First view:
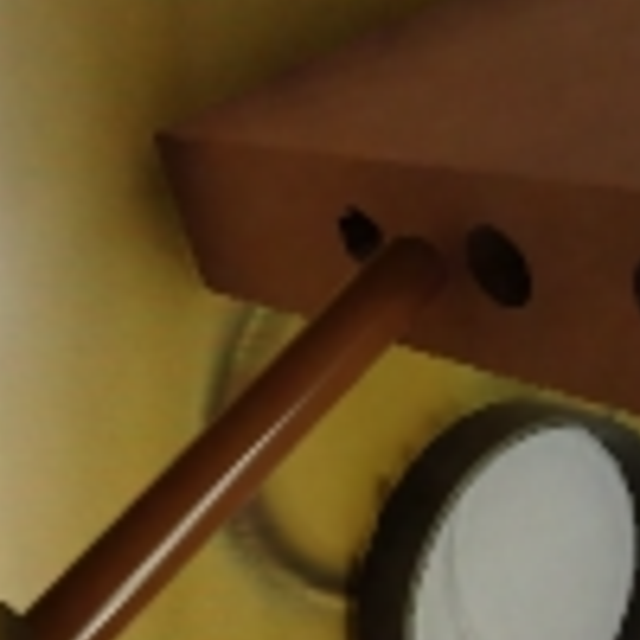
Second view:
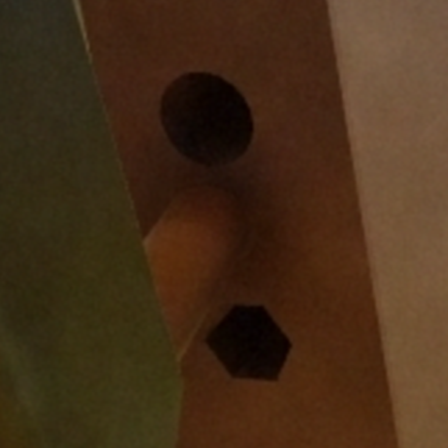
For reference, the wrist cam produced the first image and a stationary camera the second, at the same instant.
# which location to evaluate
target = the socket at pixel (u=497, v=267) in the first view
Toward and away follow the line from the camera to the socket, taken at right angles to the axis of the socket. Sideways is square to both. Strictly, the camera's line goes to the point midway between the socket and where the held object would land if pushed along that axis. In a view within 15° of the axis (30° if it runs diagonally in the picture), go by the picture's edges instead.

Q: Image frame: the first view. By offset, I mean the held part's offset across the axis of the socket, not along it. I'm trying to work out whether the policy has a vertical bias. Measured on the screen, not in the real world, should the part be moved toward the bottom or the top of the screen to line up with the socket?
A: Bottom
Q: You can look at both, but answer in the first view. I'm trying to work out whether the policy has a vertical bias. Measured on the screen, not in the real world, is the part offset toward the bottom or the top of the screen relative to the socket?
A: Top
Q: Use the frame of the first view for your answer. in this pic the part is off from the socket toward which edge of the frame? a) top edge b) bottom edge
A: a
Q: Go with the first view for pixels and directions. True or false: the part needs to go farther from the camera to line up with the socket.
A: False
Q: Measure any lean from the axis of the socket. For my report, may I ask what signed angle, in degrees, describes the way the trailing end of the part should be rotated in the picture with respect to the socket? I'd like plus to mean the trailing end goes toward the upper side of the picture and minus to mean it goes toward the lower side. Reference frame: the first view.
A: +15°
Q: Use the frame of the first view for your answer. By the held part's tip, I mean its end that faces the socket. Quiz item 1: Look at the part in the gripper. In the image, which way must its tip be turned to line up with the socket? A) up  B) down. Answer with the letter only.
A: B
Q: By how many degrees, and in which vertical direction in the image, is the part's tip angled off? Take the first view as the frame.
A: 15° up
